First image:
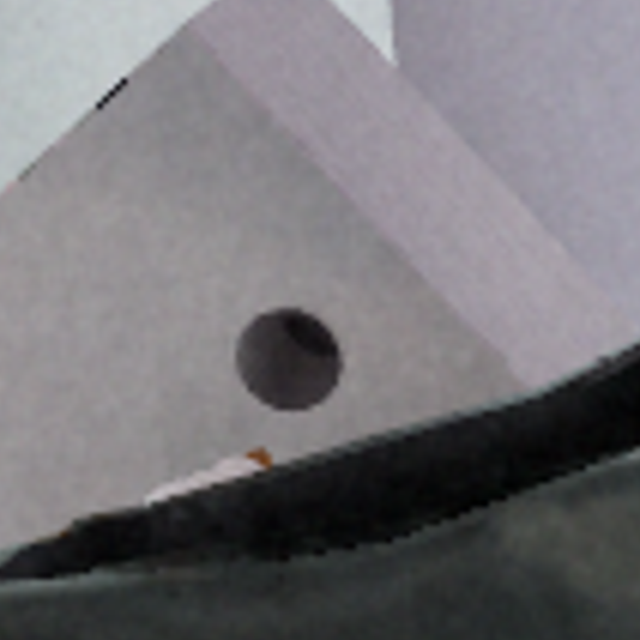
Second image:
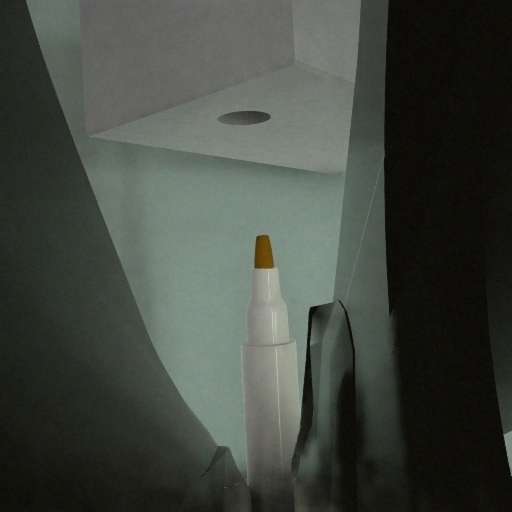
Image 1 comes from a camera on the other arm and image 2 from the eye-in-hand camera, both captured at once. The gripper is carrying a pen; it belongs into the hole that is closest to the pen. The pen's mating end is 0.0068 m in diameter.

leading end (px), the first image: (261, 460)
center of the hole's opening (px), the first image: (288, 360)
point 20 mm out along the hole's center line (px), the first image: (224, 436)
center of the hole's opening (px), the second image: (244, 118)
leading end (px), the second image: (262, 235)
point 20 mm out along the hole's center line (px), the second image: (250, 237)
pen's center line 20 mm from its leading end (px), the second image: (268, 358)
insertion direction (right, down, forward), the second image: [-0.05, -1.00, 0.01]
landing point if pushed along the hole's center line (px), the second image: (255, 113)
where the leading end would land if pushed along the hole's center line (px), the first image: (321, 383)

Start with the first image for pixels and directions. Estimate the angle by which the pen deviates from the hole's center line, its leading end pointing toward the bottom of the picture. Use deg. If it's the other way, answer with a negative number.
0

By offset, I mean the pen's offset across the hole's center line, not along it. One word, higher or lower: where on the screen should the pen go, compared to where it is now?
higher

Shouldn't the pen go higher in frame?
Yes

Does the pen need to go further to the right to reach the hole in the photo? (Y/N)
N

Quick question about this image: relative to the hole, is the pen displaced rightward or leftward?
It's displaced rightward.
